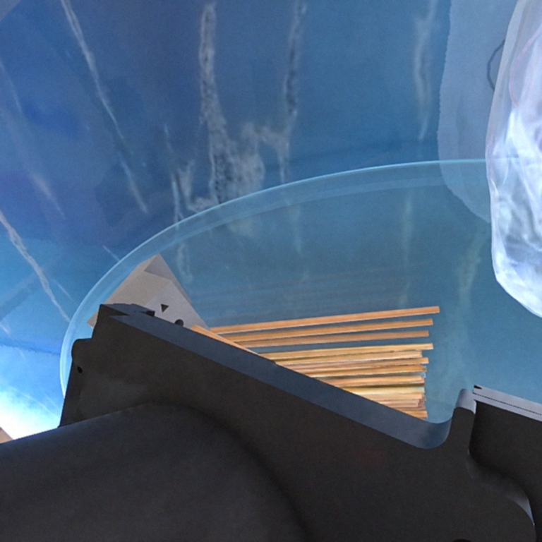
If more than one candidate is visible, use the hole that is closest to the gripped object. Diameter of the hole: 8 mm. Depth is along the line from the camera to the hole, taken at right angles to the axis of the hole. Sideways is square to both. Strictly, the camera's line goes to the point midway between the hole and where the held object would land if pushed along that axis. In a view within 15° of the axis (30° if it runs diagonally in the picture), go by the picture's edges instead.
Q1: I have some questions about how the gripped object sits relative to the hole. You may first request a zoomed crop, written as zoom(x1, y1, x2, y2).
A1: zoom(140, 280, 240, 380)
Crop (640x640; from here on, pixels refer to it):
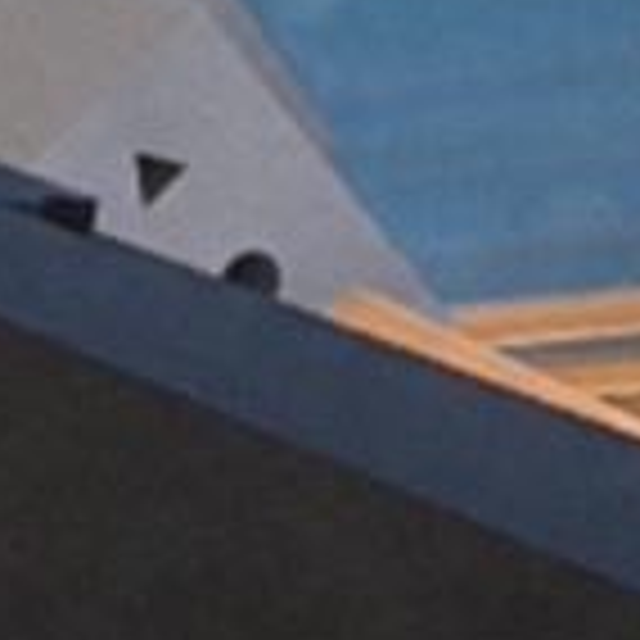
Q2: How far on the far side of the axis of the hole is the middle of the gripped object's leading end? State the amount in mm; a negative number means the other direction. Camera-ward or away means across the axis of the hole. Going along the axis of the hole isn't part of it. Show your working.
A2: Leading end at (348, 317), hole at (249, 284)
Gap along the axis ≈ 15.1 mm
Pushed straight in, it lands at (276, 282)
Its miss has a component of 22.9 px to the far side
Scale that way ≈ 7.18 px/mm
Offset = 22.9 / 7.18 = 3.2 mm
Final answer: +3.2
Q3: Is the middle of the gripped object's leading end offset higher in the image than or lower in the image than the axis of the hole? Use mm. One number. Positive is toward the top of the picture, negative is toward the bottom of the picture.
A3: +1.6
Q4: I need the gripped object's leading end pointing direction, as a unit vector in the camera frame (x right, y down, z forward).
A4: [-0.70, -0.15, 0.70]
